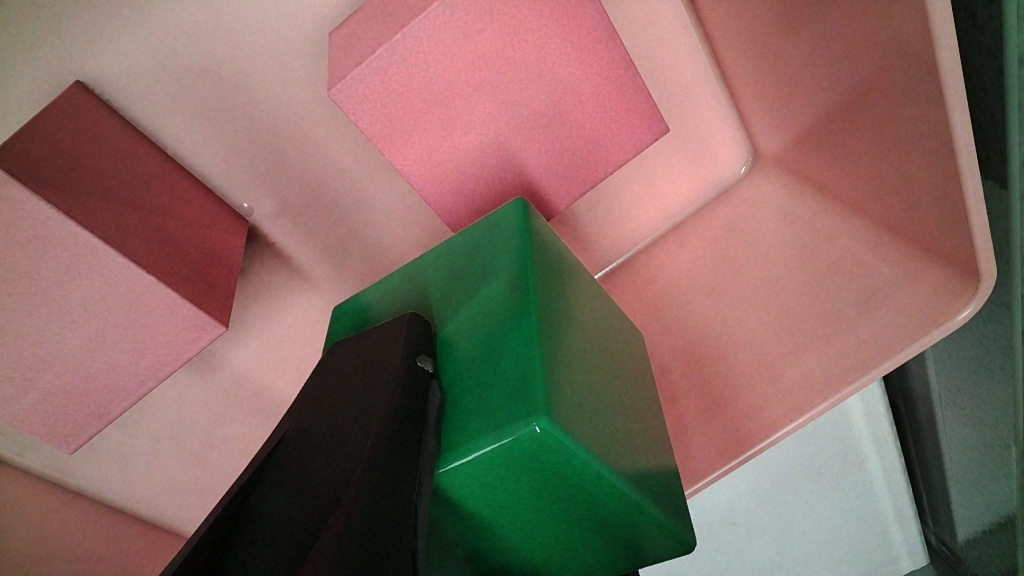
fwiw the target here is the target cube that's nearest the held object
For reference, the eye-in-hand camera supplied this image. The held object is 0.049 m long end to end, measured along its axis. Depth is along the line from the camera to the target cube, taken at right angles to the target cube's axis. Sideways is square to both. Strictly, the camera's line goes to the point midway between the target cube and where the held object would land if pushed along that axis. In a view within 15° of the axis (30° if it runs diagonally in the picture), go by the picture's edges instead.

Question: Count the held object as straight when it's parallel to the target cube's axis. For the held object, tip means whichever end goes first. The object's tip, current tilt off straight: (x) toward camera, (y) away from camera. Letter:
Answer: x
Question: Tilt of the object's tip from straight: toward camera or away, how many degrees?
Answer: Toward, 4°
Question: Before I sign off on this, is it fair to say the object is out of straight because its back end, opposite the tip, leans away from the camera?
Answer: Yes
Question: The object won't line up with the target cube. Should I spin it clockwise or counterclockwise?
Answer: Spin it 2° clockwise.
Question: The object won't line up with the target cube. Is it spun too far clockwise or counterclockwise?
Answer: It's spun 2° too far counterclockwise.
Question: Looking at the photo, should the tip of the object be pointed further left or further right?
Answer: It should be pointed further left.
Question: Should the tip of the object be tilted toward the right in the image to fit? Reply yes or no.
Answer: no
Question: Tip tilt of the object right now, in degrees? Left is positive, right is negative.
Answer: -15°
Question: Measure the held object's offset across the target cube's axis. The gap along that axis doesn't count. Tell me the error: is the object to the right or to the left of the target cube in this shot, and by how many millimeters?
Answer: To the left, 25.2 millimeters
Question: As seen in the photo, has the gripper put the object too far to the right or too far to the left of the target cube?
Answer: It has put it too far to the left.
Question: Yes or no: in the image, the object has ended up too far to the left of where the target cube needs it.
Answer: Yes
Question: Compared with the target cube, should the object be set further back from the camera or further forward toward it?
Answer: Further forward
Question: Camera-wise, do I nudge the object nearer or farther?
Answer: nearer
